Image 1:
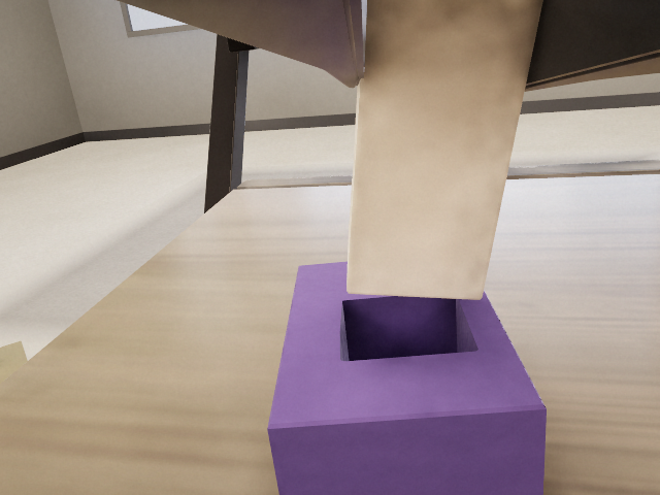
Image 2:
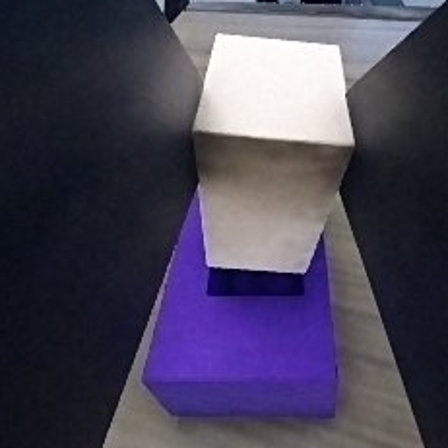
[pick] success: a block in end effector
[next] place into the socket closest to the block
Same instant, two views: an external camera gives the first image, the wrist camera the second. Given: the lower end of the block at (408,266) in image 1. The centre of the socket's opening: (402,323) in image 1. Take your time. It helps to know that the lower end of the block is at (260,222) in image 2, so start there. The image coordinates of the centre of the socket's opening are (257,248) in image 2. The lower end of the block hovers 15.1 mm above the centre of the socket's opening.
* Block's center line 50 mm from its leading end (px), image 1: (440,45)
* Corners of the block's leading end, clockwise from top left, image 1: (347,234), (460,242), (482,305), (346,295)
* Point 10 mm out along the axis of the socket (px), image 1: (400,286)
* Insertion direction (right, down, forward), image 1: [0.11, 0.93, 0.36]
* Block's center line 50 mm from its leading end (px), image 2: (275,122)
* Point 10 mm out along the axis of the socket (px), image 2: (254,232)
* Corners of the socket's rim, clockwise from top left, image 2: (219,210), (300,208), (304,295), (205,296)
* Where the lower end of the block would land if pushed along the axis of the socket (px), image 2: (264,248)
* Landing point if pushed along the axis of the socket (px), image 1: (412,322)
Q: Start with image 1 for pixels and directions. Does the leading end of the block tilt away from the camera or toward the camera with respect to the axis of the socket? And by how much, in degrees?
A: Away, 6 degrees
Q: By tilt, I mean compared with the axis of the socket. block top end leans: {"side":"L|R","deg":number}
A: {"side":"R","deg":10}
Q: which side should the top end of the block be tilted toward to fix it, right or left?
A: left
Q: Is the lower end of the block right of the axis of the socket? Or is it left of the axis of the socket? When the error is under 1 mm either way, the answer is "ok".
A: Right
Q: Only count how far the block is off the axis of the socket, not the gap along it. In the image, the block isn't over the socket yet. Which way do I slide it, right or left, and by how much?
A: Left, 2.3 mm
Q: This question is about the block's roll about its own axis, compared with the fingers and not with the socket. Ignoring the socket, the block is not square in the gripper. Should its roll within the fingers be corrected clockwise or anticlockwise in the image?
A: Anticlockwise
